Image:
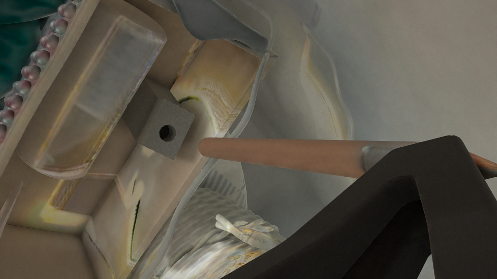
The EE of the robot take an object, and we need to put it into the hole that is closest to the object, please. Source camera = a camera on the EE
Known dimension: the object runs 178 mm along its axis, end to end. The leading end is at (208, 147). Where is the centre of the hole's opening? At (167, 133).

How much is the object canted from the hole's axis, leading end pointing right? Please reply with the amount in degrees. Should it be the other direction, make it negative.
1
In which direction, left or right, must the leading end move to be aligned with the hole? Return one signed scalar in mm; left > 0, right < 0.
-1.2
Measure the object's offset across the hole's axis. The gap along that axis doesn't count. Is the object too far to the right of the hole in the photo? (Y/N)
N
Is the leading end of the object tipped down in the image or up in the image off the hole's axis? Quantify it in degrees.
down, 5°
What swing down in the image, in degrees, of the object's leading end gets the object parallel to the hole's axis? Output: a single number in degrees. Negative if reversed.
-5
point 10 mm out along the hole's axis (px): (171, 134)
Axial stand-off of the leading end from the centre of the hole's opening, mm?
Hard to tell from nearly end-on: about 75 to 110 mm. A look from the side would settle it.
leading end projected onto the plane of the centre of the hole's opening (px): (165, 132)
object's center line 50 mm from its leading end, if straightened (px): (247, 161)
